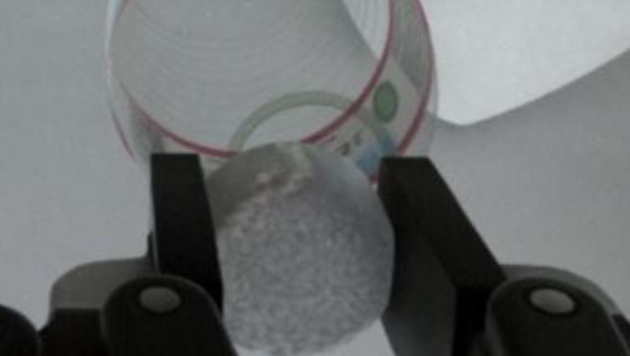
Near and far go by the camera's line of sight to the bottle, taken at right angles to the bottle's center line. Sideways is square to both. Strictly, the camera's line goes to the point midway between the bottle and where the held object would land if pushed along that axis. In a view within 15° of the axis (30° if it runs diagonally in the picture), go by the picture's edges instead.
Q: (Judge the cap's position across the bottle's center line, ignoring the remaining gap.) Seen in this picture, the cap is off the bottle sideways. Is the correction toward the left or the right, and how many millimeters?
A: Toward the right, 7 mm

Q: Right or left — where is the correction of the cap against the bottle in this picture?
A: Right

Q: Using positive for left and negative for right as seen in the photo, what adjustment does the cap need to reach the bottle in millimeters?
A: -7 mm

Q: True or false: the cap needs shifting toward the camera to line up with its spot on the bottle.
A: False

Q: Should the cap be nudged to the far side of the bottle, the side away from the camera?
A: Yes
